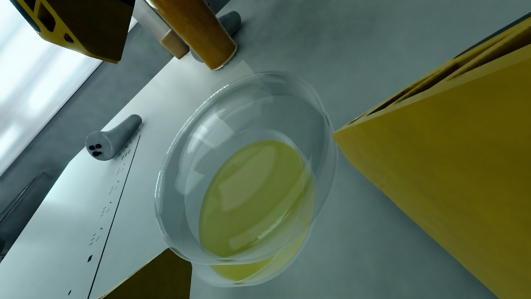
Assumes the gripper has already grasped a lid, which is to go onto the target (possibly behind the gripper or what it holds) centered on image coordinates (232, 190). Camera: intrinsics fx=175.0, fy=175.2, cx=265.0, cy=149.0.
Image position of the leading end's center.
(246,161)

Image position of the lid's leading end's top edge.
(287,94)

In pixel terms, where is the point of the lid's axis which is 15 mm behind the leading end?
(231,149)

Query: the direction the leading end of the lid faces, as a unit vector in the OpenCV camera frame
[0.48, 0.46, 0.74]

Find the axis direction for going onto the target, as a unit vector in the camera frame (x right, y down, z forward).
[0.53, 0.49, 0.69]

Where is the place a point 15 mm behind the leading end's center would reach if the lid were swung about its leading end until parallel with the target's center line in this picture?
(229,149)

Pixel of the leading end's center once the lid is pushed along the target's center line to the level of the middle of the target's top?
(255,168)

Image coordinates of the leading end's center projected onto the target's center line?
(222,185)

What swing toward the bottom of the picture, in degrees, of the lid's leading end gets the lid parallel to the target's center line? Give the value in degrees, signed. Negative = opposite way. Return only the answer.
0

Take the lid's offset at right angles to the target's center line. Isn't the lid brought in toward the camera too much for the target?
Yes

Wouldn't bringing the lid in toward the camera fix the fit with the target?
No

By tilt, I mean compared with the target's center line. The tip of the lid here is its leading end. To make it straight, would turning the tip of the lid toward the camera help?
Yes

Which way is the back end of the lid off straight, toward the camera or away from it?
Toward the camera, by 5°.

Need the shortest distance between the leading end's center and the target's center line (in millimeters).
20.7
